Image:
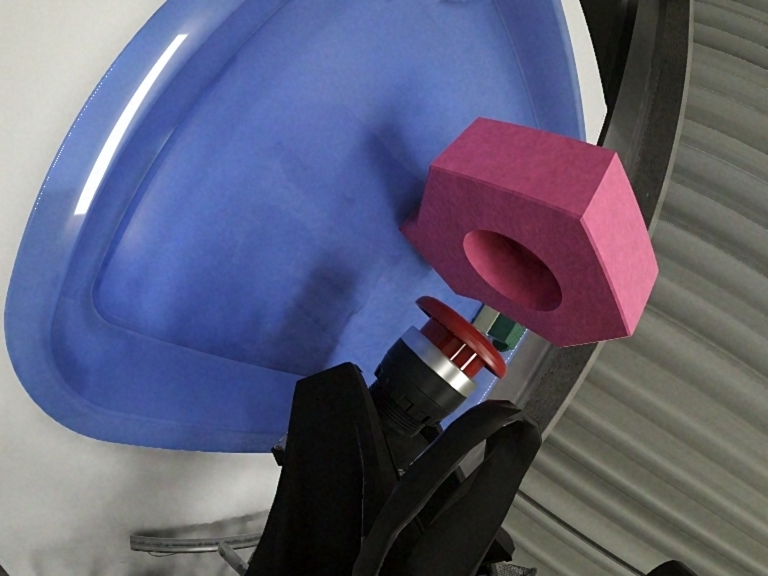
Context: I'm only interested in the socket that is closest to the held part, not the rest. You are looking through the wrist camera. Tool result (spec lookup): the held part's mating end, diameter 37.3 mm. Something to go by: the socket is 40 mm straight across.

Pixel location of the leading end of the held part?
(470, 326)
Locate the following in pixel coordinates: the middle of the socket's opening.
(510, 273)
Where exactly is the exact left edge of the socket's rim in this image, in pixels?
(463, 239)
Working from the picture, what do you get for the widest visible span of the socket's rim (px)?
117 px
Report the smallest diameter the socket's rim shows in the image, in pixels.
52 px
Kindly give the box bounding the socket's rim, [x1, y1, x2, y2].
[463, 229, 562, 311]
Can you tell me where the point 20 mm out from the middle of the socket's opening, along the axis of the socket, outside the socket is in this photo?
(477, 318)
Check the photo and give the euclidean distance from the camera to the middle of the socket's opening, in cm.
11.6 cm
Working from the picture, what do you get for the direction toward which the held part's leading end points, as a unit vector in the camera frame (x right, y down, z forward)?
[0.67, -0.74, 0.02]
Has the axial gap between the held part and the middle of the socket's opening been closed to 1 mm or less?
no
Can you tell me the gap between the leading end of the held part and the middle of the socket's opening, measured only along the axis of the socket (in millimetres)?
23.3 mm
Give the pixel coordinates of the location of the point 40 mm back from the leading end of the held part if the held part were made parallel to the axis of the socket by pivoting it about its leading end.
(389, 425)
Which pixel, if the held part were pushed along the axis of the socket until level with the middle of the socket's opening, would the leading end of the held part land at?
(510, 272)
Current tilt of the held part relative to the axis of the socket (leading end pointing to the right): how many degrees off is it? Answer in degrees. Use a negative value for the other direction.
4
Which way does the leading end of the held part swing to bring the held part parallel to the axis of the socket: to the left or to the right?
left
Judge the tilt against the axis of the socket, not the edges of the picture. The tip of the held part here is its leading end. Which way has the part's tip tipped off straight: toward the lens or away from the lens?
Toward the lens, by 9°.
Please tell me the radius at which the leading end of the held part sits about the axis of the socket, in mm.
0.2 mm
